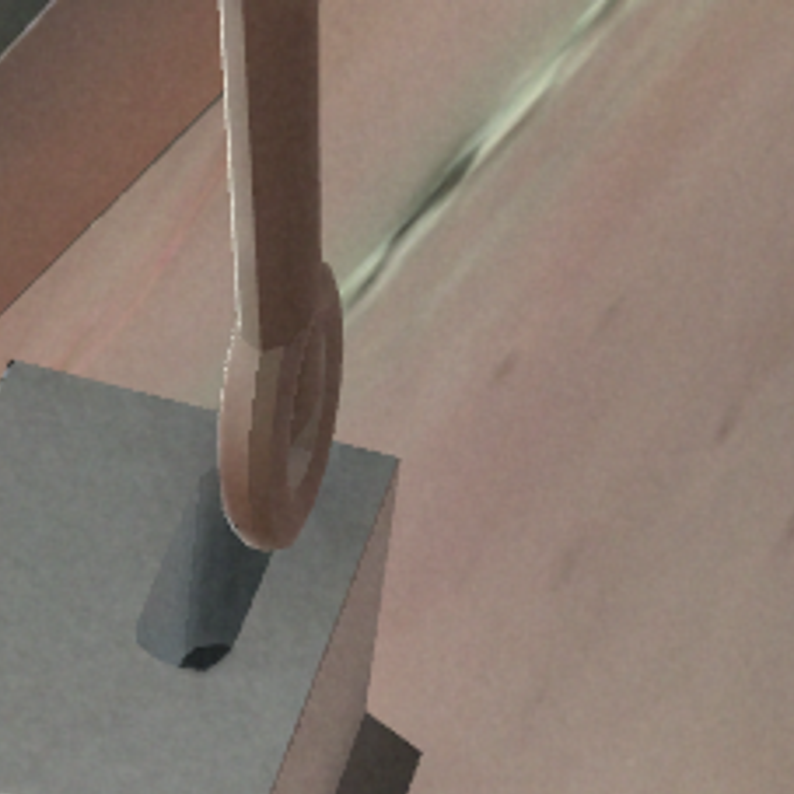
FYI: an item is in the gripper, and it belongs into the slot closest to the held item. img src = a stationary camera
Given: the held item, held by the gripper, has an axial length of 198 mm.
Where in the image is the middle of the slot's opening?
[214, 563]

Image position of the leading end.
[286, 522]

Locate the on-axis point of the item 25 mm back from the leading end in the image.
[278, 323]

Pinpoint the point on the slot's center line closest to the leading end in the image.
[221, 493]

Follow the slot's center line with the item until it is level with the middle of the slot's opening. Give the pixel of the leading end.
[278, 592]

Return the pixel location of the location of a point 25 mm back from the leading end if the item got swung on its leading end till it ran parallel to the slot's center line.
[307, 334]

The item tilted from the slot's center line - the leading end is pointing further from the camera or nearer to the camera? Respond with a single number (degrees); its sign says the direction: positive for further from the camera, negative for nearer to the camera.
-3

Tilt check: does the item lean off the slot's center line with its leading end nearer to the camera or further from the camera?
nearer

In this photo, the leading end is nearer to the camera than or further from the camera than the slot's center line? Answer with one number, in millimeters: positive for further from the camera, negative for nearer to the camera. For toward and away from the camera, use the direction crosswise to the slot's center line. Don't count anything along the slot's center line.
-3.1

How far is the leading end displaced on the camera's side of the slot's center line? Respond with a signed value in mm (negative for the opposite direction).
3.1

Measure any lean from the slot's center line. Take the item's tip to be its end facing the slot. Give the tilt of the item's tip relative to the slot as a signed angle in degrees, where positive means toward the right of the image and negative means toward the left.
+6°

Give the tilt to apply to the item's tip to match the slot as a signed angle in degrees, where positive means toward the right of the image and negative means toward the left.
-6°
